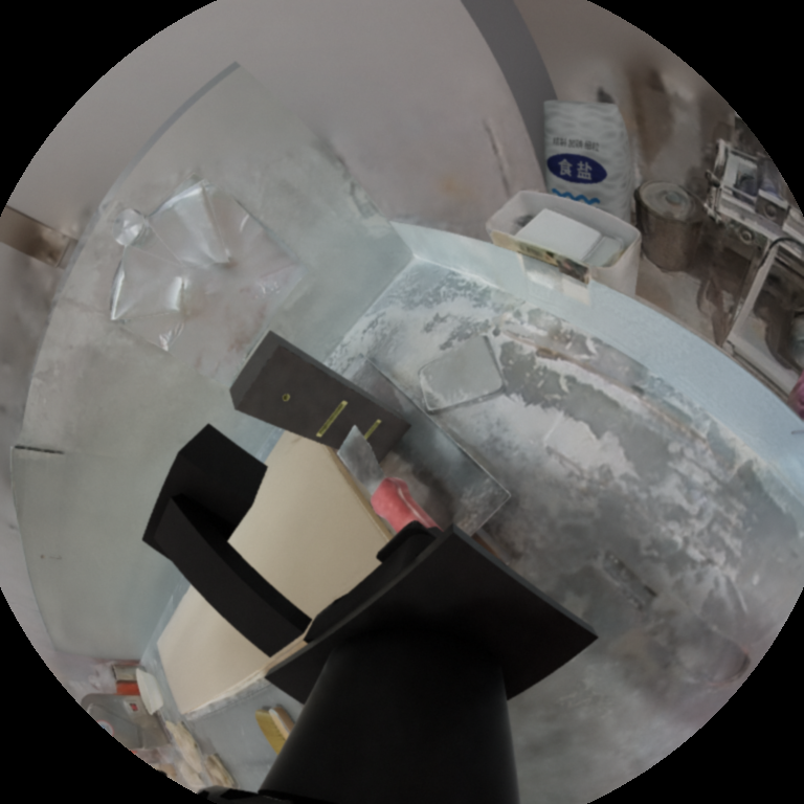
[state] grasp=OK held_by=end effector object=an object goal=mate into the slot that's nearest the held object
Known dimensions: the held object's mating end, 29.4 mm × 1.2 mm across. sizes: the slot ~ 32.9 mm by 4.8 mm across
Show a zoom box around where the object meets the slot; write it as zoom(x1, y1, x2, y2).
zoom(260, 350, 460, 550)
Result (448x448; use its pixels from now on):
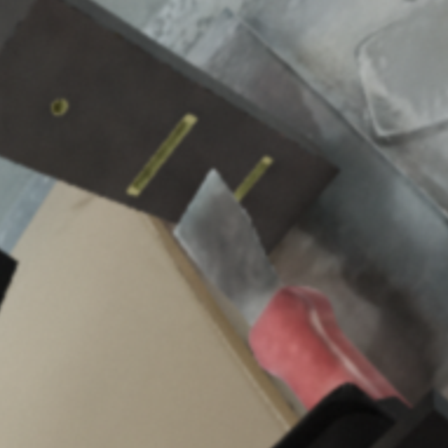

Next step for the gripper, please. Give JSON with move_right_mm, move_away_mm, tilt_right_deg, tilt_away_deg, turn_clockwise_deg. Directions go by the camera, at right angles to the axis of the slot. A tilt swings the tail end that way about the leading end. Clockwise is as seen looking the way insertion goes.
{"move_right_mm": 0.5, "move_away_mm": -3.0, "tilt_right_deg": 1, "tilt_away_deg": 2, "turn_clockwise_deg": 11}
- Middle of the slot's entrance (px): (161,155)
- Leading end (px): (192,200)
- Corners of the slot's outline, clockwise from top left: (183,119), (192,124), (140,190), (131,186)
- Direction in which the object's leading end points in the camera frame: [-0.56, -0.52, 0.65]
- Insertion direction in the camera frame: [-0.57, -0.54, 0.62]
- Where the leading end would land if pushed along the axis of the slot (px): (163,160)
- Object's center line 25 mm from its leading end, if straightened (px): (227,247)
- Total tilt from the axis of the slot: 2°
